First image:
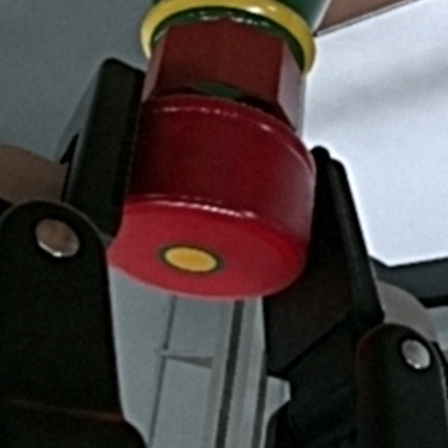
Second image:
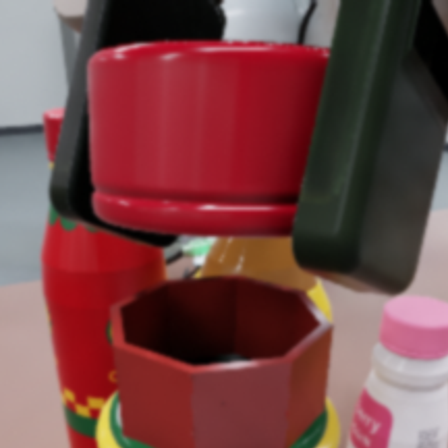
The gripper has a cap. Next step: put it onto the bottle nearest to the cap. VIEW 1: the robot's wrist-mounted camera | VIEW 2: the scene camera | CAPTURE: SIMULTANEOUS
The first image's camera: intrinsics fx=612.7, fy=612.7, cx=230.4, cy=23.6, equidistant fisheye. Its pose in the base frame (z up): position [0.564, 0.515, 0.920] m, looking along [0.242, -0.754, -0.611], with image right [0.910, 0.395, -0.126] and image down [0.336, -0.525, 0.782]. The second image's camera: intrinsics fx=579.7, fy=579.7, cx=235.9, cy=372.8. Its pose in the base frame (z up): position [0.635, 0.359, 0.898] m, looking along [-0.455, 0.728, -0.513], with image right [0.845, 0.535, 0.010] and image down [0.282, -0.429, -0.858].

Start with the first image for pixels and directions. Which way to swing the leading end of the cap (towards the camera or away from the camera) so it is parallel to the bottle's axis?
Towards
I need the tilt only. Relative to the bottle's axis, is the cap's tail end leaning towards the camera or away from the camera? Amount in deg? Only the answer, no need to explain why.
Towards, 9°
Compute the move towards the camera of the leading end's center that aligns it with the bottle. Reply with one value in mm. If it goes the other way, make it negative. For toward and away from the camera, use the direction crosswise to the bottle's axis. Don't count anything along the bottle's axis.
-7
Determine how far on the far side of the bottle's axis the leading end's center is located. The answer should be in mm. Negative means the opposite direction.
-7
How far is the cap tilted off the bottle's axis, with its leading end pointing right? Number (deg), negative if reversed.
+1
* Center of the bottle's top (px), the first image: (216, 122)
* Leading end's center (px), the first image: (209, 160)
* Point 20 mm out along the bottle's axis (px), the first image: (200, 221)
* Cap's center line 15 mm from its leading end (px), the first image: (194, 238)
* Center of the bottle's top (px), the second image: (218, 315)
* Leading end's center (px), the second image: (231, 218)
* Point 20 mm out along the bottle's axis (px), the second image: (217, 160)
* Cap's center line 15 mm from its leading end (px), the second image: (233, 95)
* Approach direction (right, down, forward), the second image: [-0.01, 0.86, 0.51]
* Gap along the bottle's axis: 11 mm
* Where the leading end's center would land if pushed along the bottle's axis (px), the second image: (230, 295)
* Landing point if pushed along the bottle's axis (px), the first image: (218, 104)
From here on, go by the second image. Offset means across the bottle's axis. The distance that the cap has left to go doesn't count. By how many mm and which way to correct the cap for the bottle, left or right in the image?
2 mm left
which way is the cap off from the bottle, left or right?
right
